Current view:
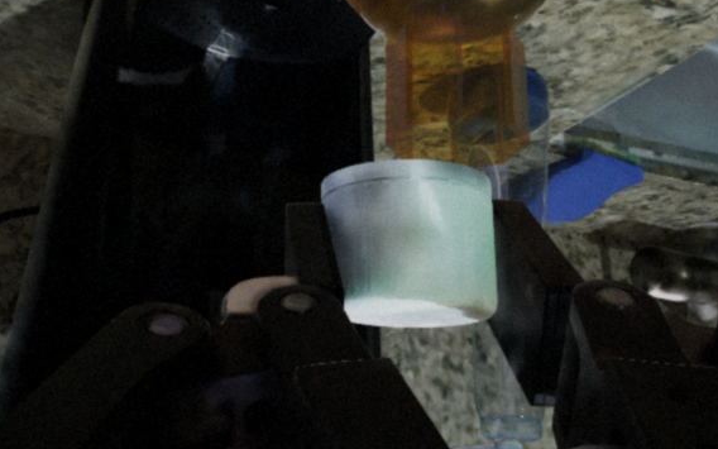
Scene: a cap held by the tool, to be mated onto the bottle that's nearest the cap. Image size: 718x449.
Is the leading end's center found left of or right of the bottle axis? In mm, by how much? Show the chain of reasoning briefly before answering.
Leading end at [404, 185], bottle at [456, 145]
Gap along the axis ≈ 8.2 mm
Pushed straight on, it lands at [404, 145]
Its miss has a component of 52.8 px left
Scale that way ≈ 5.32 px/mm
Offset = 52.8 / 5.32 = 9.9 mm
=> left, 9.9 mm
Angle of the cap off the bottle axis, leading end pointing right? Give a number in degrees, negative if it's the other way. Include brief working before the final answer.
Leading end at [404, 185]
20 mm back along its center line: [405, 289]
If it were straight, that would be at [404, 288]
The difference has a component of 1.2 px right
At about 5.59 px/mm, that's 1.2 / 5.59 = 0.2 mm
Its rear end leans asin(0.2 / 20) = 1° that way, so its leading end points left
=> -1
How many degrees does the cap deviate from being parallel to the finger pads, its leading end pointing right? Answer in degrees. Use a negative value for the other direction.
3
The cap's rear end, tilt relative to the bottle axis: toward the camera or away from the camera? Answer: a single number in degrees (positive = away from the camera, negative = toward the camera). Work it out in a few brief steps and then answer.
Leading end at [404, 185]
20 mm back along its center line: [405, 289]
If it were straight, that would be at [404, 288]
The difference has a component of 1.4 px away from the camera
At about 1.37 px/mm, that's 1.4 / 1.37 = 1.0 mm
Its rear end leans asin(1.0 / 20) = 3° that way, so its leading end points toward the camera
=> 3
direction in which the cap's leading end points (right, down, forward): [0.05, -0.94, 0.33]
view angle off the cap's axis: 72°
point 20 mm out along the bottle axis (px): [459, 245]
